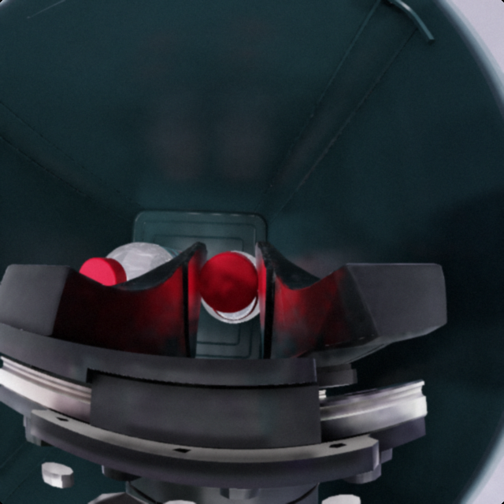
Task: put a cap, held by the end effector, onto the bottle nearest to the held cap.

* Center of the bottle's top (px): (233, 299)
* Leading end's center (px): (229, 279)
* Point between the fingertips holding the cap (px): (229, 235)
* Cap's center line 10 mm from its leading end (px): (228, 283)
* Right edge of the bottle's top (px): (254, 299)
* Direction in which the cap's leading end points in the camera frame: [0.00, -0.06, 1.00]

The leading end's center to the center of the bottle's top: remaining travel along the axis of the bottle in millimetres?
Hard to tell when looking along the axis: probably 0 to 10 mm. A look from the side would help.
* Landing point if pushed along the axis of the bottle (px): (230, 279)

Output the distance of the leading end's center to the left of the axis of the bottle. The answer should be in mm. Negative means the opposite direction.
1.9

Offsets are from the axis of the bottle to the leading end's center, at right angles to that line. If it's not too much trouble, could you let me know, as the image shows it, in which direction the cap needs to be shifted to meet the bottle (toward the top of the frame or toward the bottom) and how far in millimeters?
Toward the bottom of the frame, 11.6 mm

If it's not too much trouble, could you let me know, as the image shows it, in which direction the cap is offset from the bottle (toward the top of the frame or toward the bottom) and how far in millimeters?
Toward the top of the frame, 11.6 mm

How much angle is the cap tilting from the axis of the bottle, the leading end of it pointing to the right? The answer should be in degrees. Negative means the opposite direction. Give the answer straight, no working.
4
